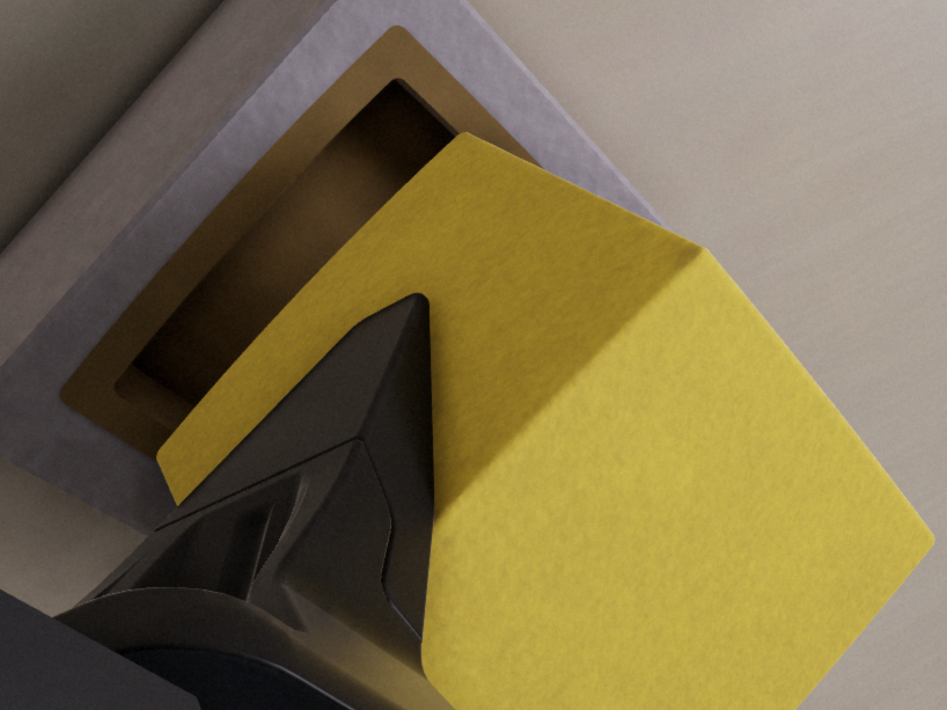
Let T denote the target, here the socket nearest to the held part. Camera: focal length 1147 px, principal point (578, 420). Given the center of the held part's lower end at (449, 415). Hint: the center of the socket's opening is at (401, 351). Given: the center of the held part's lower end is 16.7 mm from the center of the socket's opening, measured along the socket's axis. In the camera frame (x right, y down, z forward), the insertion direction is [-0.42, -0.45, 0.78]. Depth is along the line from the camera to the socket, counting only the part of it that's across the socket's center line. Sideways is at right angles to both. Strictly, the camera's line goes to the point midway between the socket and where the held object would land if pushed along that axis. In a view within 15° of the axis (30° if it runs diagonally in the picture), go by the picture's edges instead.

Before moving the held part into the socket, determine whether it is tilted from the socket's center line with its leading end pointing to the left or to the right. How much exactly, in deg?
5 deg left
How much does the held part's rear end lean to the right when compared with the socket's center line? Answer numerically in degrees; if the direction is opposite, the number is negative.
5
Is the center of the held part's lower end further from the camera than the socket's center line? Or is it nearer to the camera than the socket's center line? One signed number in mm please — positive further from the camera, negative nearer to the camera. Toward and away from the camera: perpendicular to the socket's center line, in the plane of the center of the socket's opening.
4
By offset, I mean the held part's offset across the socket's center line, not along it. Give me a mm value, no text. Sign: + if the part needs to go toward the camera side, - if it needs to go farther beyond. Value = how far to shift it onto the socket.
4
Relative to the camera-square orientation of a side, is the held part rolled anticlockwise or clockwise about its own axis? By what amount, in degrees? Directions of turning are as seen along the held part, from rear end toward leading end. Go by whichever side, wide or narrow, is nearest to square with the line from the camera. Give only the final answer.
3 deg anticlockwise
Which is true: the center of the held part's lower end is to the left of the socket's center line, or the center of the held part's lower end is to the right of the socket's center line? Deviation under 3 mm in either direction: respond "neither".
neither
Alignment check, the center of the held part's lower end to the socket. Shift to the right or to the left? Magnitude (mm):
0 mm
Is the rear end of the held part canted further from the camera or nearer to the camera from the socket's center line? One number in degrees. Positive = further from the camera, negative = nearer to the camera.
-2
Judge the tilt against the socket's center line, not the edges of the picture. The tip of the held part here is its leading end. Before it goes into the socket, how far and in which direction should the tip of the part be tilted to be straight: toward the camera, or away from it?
2° toward the camera
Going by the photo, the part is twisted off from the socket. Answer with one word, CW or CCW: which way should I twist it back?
CCW
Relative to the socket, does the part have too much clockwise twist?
Yes.
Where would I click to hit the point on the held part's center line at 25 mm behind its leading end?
(522, 487)
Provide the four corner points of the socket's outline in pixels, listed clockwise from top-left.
(393, 65), (647, 319), (407, 577), (102, 389)
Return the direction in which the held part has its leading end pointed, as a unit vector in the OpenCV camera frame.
[-0.48, -0.38, 0.79]
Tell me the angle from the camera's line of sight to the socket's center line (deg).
30
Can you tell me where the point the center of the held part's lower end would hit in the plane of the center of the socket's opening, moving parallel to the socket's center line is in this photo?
(414, 368)
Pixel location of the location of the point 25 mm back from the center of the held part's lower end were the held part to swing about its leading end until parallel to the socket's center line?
(512, 500)
